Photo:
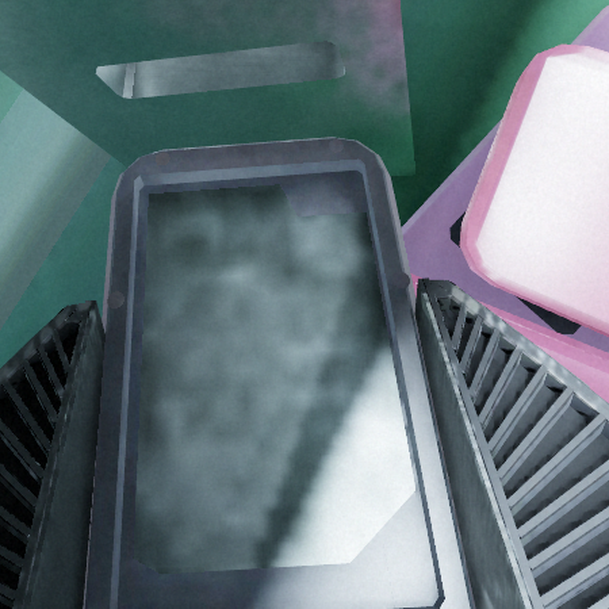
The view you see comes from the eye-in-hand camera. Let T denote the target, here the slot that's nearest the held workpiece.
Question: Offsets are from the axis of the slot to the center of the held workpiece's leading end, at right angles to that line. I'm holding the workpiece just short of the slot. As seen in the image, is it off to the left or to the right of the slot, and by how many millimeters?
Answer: To the right, 7.3 mm
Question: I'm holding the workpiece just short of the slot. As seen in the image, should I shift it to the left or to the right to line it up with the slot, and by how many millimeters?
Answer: To the left, 7.3 mm
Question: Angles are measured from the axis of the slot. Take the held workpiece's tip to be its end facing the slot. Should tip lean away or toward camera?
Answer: toward
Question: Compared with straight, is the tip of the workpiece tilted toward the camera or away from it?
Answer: The tip is tilted 10° away from the camera.
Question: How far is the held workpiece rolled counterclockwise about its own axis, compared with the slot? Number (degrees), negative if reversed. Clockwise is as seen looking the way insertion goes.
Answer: -12
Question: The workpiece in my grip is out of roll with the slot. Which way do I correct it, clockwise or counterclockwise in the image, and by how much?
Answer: Counterclockwise, by 12°.
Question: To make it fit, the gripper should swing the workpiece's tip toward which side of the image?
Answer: Right
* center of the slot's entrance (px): (218, 72)
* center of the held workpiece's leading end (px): (249, 156)
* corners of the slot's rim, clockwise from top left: (89, 67), (336, 39), (347, 77), (122, 99)
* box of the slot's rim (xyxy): [89, 39, 347, 99]
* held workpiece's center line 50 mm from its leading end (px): (266, 423)
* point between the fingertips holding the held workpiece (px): (260, 315)
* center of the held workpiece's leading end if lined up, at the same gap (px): (214, 154)
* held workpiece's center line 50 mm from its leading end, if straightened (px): (242, 426)
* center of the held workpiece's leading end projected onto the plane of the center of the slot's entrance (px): (251, 73)
